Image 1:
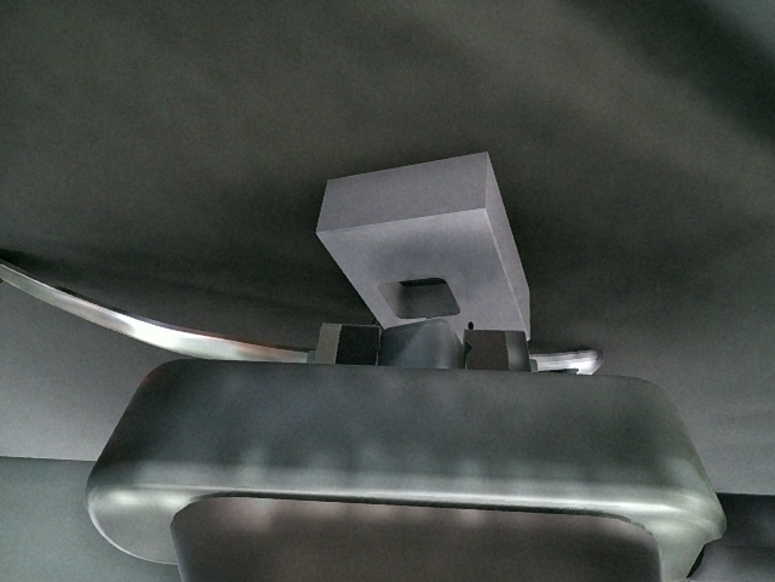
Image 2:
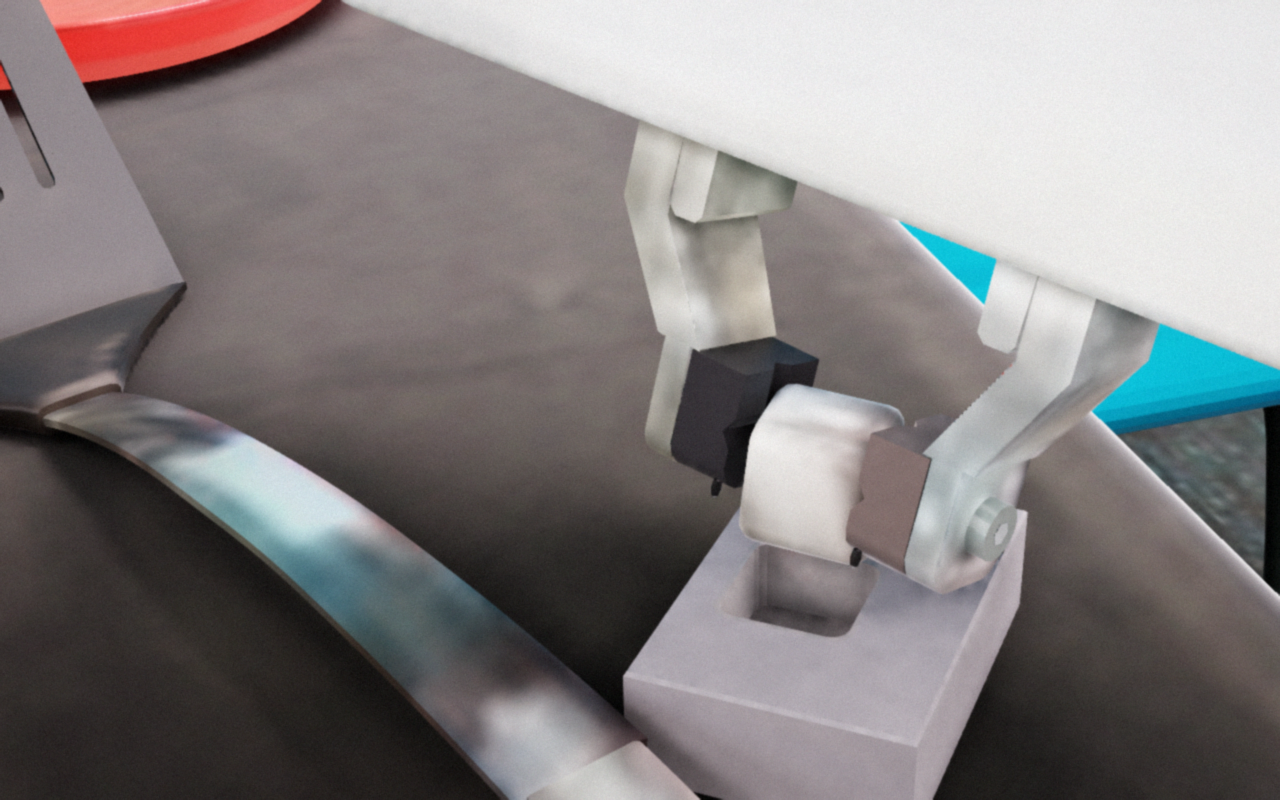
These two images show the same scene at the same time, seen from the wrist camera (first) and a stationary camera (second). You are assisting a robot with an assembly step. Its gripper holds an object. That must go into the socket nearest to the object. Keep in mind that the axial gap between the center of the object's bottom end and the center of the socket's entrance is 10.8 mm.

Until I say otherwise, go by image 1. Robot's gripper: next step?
Swing the object's tail end 3.0° left and 6.2° to the far side, pivoting on its leading end. Twist it 3.9° clockwise, as seen from its tail end. Shift the object 2.1 mm left. Then slide it straight in.

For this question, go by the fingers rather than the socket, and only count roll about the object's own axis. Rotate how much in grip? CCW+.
-22.4°

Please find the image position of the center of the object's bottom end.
(424, 336)

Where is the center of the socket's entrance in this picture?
(419, 299)

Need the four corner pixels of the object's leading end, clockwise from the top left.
(379, 324), (445, 311), (467, 347), (404, 358)

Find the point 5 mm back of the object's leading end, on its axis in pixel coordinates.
(423, 352)

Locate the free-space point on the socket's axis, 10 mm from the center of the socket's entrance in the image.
(416, 332)

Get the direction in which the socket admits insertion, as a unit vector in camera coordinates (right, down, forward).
[0.12, -0.84, 0.53]

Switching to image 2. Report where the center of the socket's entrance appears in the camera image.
(800, 589)

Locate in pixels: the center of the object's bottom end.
(813, 530)

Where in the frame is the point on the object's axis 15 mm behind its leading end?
(827, 435)

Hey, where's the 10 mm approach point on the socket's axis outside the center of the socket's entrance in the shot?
(801, 529)

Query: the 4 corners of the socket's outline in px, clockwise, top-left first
(760, 540), (884, 567), (843, 640), (713, 611)

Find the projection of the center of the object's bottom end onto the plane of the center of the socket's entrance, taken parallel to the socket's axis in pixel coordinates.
(811, 595)

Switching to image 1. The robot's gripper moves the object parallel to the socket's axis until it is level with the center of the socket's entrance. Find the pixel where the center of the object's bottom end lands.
(427, 300)
